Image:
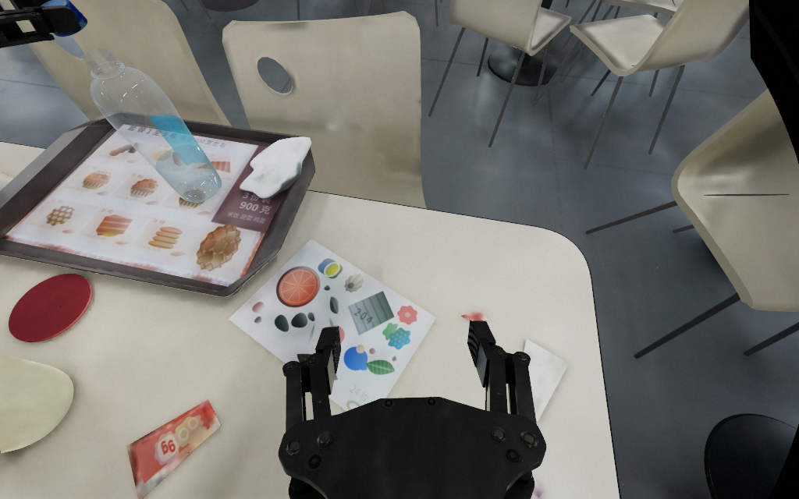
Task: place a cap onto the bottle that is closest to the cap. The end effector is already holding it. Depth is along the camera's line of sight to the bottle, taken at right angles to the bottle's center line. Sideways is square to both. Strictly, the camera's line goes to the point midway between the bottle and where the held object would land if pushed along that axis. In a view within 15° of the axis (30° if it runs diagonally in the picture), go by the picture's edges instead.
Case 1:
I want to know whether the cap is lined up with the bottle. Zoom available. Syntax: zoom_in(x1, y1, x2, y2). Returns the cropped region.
zoom_in(0, 0, 110, 110)
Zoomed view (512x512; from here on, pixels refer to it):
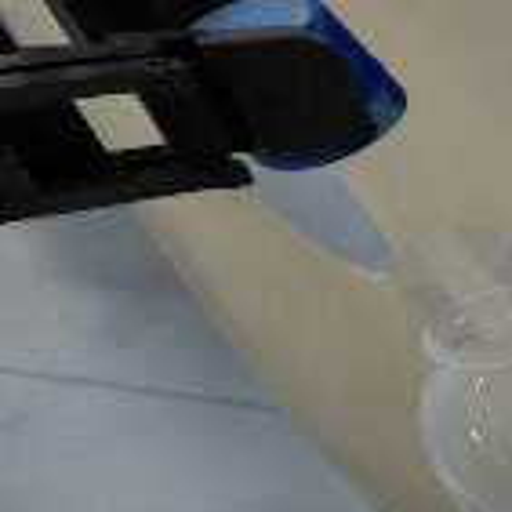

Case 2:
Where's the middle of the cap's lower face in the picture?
[331, 126]

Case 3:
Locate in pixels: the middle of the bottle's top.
[446, 253]

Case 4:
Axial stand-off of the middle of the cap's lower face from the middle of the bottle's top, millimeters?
23.1 mm

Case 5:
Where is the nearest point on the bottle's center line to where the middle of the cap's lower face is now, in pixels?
[351, 135]

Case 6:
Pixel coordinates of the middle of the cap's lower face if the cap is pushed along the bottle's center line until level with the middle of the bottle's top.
[426, 244]

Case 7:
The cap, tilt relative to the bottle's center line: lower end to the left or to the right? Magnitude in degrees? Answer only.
7 degrees right

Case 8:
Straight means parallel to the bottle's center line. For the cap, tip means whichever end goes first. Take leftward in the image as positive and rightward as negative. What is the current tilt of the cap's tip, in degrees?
-7°

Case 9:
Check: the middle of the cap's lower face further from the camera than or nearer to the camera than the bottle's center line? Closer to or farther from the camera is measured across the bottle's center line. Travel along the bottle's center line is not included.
Further

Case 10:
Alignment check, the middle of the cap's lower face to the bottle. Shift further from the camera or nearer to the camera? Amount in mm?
6.5 mm nearer

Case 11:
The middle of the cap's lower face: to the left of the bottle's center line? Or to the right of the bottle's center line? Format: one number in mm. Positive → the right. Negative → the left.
-2.0

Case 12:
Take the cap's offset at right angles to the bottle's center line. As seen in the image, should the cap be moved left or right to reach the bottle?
Right
